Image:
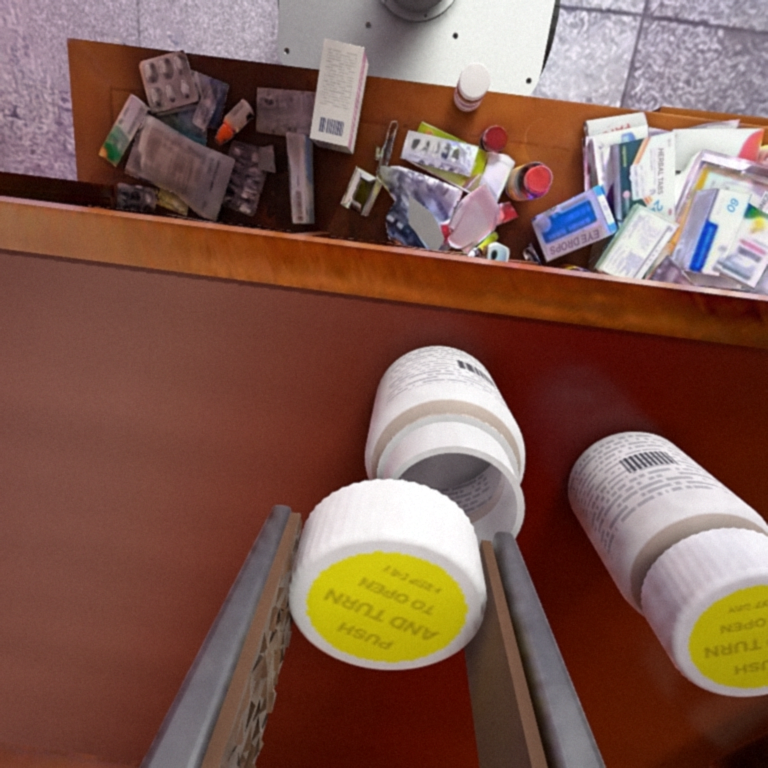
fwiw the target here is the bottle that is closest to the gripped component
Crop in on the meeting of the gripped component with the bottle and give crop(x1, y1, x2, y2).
crop(150, 340, 560, 750)
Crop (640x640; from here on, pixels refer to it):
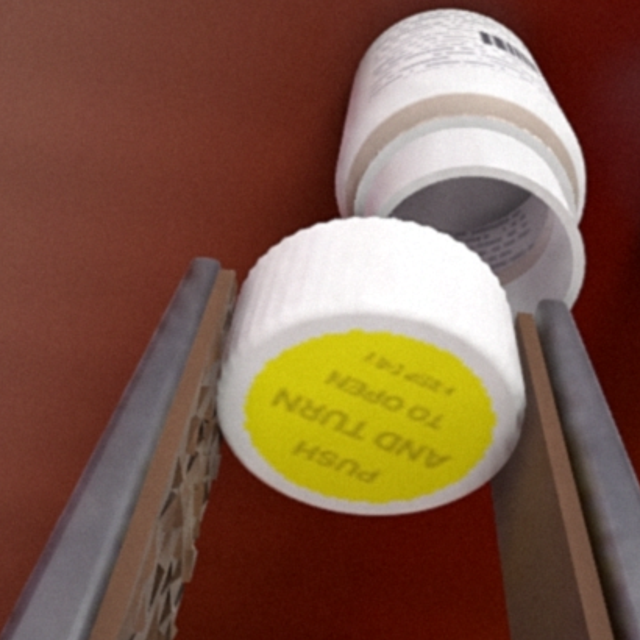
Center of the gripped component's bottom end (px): (372, 327)
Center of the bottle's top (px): (471, 267)
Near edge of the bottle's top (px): (469, 164)
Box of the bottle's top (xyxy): [358, 164, 584, 359]
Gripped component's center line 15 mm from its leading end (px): (368, 423)
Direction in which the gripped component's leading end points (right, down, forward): [0.04, -0.44, 0.89]
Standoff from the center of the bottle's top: 5 mm
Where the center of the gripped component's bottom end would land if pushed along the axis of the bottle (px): (373, 306)
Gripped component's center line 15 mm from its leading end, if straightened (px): (367, 409)

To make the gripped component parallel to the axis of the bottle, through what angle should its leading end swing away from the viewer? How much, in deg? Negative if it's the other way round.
+8

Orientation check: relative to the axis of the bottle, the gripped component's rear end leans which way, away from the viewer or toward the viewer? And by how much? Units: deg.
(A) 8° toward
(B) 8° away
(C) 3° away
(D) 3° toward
B

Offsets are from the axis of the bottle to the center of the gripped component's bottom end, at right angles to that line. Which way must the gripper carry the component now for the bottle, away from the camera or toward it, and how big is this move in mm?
Toward the camera, 6 mm.

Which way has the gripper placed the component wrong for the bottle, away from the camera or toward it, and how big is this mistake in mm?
Away from the camera, 6 mm.
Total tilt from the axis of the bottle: 8°
